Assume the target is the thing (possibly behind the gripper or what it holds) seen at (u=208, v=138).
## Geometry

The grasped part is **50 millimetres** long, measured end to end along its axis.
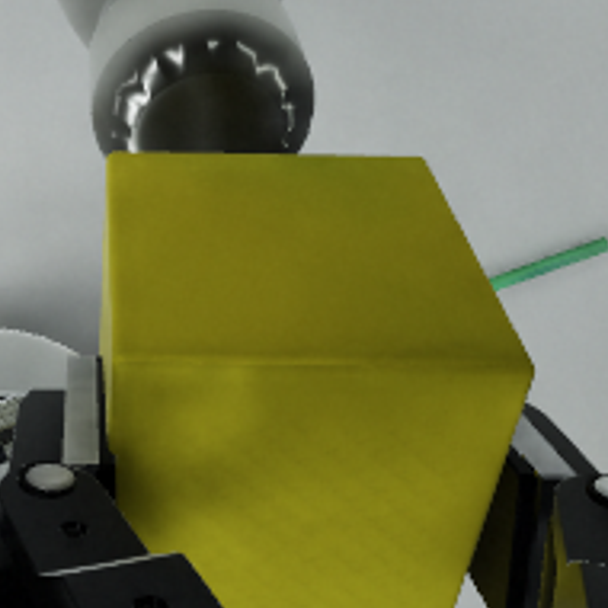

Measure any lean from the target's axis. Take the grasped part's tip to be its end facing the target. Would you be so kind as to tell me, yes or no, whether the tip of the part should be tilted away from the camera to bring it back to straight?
No
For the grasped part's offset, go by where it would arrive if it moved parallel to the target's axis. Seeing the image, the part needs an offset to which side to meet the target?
The left
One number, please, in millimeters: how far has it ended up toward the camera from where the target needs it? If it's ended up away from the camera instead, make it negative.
-7 mm
